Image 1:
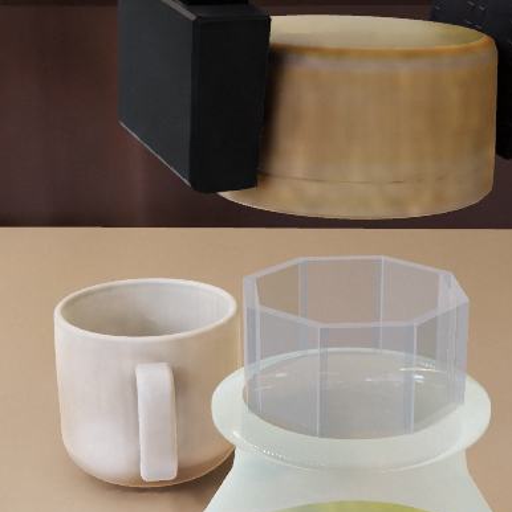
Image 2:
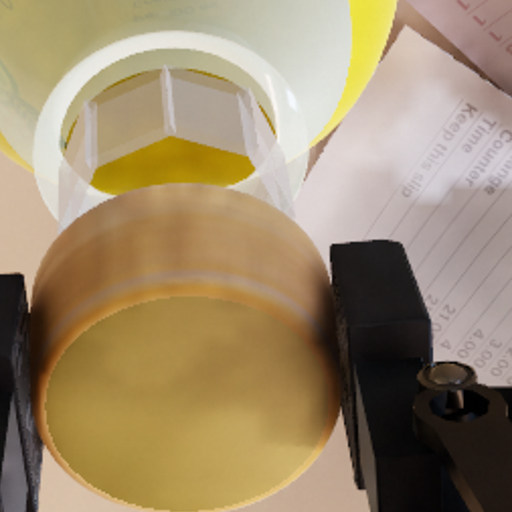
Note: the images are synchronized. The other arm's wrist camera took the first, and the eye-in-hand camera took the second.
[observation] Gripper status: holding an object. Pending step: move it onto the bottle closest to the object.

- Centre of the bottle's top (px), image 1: (353, 288)
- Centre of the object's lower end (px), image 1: (347, 181)
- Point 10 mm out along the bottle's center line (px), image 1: (355, 201)
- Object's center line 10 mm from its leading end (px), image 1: (350, 90)
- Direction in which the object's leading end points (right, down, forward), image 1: [-0.03, 0.94, 0.34]
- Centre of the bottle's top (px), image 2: (175, 225)
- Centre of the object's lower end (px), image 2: (181, 305)
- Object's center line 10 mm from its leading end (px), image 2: (184, 367)
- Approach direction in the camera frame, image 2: [0.00, -0.57, 0.82]
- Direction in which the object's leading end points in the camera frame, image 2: [0.01, -0.57, 0.82]
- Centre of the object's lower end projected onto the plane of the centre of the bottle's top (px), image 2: (175, 239)
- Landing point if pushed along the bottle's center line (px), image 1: (346, 283)
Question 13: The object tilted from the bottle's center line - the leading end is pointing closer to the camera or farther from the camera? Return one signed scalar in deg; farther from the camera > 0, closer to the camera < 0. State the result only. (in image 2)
0
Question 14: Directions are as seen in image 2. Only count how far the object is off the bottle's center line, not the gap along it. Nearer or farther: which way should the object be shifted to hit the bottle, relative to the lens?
Nearer
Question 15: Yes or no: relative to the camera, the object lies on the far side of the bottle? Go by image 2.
Yes
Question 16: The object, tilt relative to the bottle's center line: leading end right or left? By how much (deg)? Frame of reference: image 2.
1° right
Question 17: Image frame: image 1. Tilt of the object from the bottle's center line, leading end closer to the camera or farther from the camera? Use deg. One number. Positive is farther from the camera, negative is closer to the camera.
0
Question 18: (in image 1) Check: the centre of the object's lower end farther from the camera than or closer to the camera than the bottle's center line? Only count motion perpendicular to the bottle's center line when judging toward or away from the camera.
Farther
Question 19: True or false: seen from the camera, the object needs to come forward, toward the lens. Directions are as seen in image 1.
True
